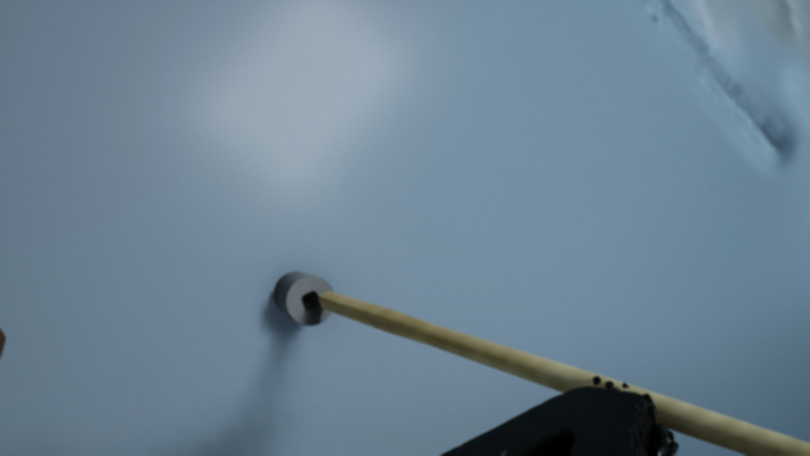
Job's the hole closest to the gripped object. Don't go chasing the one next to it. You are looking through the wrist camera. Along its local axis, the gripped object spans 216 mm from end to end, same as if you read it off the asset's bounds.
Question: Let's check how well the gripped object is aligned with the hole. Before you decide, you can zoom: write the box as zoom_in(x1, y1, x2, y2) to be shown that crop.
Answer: zoom_in(250, 210, 380, 340)
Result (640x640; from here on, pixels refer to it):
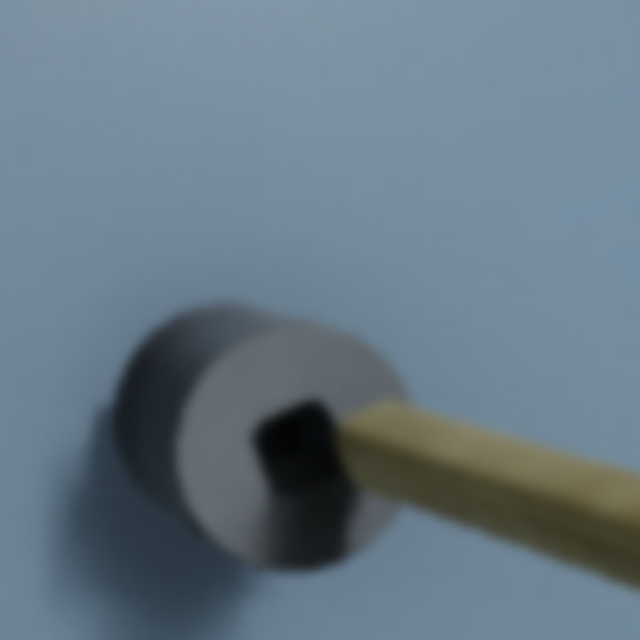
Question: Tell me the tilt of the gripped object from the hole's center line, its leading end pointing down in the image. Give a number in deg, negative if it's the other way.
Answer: -0.9
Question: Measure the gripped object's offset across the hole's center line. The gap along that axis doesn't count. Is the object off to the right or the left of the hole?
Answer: It's off to the right.
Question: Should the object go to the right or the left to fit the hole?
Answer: It should go to the left.
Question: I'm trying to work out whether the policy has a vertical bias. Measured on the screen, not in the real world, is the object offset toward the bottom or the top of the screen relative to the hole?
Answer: Top
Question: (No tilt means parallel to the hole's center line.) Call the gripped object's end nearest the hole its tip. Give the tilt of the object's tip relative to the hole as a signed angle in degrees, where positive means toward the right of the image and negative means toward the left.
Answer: -5.5°
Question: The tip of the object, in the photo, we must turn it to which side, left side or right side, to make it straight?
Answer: right
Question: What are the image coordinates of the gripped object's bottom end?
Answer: x=372, y=443
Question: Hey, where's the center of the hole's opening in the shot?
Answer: x=299, y=448
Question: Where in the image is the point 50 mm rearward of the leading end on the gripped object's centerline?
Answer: x=596, y=517
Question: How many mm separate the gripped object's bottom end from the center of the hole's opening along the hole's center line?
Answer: Can't tell exactly from nearly end-on: roughly 8 to 36 mm. A look from the side would settle it.
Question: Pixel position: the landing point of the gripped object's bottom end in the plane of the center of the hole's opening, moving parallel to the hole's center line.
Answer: x=340, y=430
